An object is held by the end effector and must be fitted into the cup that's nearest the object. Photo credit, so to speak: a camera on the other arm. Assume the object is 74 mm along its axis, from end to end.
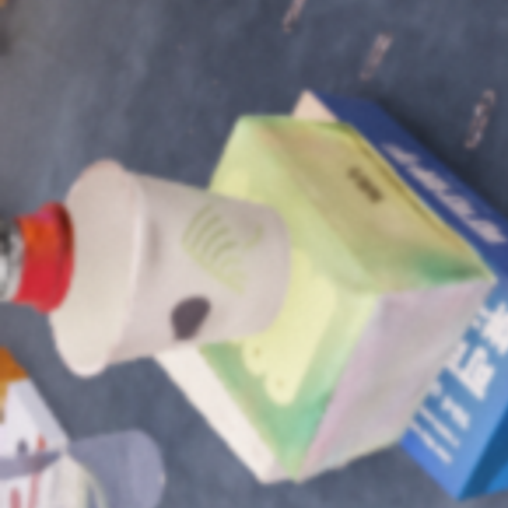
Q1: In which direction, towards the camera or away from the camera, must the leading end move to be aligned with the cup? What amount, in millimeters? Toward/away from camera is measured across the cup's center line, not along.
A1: Hard to tell from this view: probably between 6.0 mm towards and 7.0 mm away. I'd look again from closer, or from another side.

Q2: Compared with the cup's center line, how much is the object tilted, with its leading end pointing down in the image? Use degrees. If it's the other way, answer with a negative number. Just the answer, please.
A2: -2
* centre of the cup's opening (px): (89, 267)
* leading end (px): (56, 256)
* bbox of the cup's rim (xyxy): [50, 167, 134, 367]
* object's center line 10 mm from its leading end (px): (33, 258)
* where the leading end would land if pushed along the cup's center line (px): (86, 256)
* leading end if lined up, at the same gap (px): (60, 268)
